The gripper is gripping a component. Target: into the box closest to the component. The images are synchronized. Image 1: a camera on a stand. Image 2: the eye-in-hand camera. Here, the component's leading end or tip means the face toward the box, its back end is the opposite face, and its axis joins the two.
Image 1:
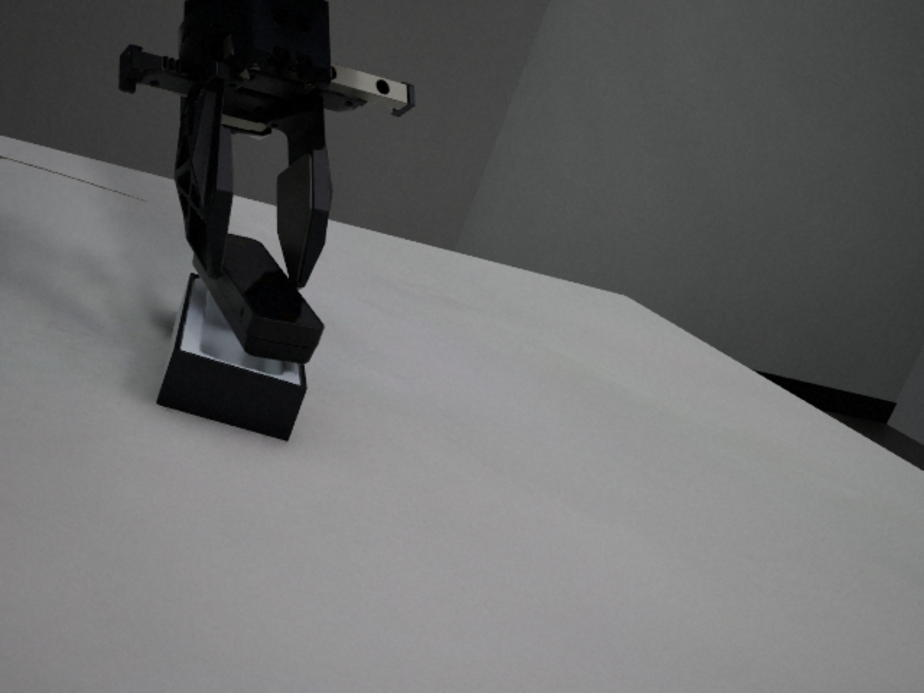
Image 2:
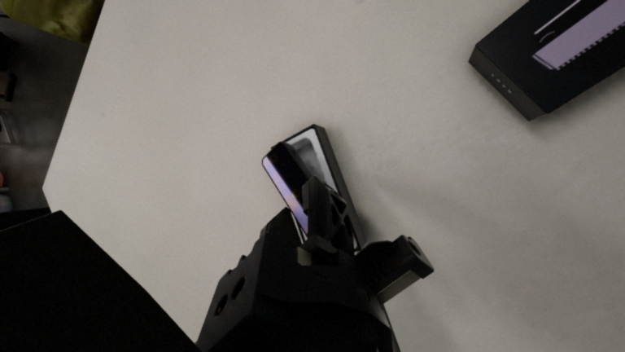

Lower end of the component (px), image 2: (309, 194)
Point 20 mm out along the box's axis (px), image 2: (299, 197)
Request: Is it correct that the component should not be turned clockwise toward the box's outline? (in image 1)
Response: No
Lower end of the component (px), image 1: (246, 311)
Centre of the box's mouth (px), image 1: (243, 324)
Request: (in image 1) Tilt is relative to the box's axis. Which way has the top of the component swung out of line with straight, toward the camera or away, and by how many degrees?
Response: Toward the camera, 4°
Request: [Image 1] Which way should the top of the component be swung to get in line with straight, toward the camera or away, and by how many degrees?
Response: Away from the camera, 4°
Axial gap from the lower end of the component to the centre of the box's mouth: 5.2 mm
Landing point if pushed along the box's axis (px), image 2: (312, 193)
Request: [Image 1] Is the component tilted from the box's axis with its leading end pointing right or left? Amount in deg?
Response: 1 degree right
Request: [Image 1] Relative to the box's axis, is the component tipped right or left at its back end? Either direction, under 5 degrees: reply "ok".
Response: ok
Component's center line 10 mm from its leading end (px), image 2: (303, 195)
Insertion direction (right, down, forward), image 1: [-0.35, 0.91, 0.23]
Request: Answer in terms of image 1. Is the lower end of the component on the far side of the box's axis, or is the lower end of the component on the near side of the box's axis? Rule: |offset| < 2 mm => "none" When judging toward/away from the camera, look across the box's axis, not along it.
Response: none
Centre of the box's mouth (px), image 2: (312, 194)
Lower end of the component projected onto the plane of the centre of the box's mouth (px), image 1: (242, 324)
